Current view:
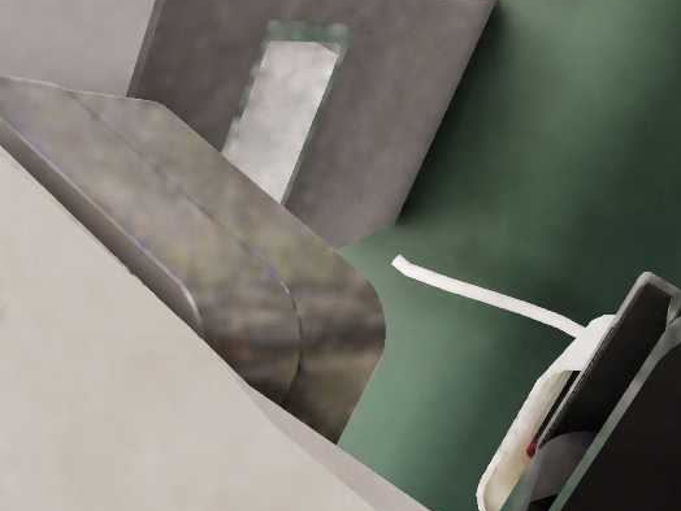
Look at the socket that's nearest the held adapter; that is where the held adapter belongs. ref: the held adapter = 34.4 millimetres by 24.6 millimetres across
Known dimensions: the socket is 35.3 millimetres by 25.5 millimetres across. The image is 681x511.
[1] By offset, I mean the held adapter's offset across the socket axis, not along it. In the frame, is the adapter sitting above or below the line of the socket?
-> Below

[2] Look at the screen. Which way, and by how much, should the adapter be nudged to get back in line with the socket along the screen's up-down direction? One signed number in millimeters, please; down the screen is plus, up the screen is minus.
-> -13.1 mm

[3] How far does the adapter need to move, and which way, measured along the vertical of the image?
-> 13.1 mm toward the top
